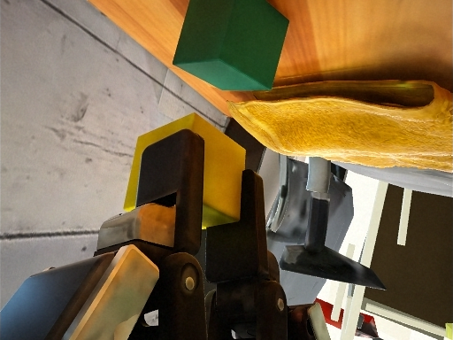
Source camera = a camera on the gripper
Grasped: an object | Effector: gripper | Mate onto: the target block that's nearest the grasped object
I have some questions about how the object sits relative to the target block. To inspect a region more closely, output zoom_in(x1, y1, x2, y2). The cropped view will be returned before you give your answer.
zoom_in(120, 0, 370, 250)
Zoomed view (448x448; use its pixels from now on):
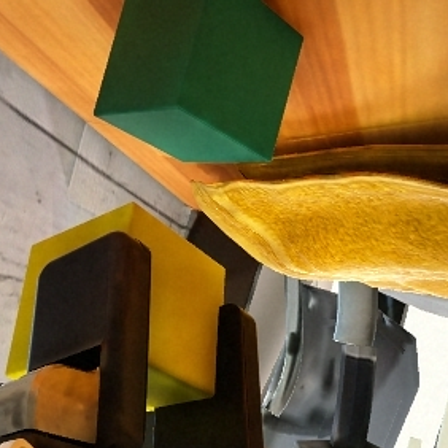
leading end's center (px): [129, 256]
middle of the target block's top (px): [181, 139]
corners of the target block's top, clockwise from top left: [90, 115], [178, 107], [273, 163], [183, 163]
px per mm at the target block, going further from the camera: 1.2
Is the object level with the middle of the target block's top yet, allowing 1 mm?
no
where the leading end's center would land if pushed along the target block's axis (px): [164, 127]
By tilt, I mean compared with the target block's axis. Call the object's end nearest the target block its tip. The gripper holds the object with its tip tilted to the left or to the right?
The tip is tilted to the left.
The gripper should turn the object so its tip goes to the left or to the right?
So the tip goes to the right.
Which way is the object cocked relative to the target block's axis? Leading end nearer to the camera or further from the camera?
further
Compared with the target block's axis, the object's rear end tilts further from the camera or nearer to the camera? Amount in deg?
26 degrees nearer
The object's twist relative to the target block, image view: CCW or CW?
CW
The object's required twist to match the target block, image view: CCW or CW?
CCW
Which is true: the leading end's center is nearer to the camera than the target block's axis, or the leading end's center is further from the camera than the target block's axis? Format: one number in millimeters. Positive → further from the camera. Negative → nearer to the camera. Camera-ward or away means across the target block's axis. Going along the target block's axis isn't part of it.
-5
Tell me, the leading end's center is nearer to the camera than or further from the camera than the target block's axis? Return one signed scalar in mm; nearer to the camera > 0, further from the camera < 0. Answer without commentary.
5
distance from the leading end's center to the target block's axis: 7 mm
